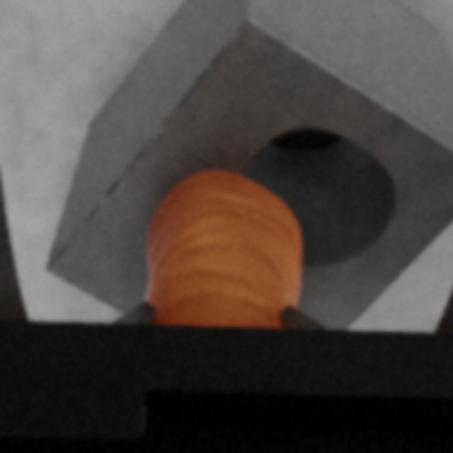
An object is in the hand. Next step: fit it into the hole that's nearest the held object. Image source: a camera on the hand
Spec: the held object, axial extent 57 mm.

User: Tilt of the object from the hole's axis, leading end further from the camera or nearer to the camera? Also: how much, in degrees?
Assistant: Further, 5°
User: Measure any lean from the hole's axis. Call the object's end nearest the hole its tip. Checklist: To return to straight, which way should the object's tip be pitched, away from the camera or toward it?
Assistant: The tip should be pitched 5° toward the camera.
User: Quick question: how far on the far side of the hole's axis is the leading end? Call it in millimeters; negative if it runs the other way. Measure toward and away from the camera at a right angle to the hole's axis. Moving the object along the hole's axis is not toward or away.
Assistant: 8
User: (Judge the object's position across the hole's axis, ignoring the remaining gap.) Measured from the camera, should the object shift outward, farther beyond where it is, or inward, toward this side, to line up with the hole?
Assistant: Inward
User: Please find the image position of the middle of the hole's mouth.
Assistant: (311, 199)
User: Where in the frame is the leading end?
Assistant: (221, 236)
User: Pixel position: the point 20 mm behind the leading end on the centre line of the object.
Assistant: (217, 318)
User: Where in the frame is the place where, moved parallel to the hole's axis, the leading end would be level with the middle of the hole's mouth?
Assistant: (221, 232)
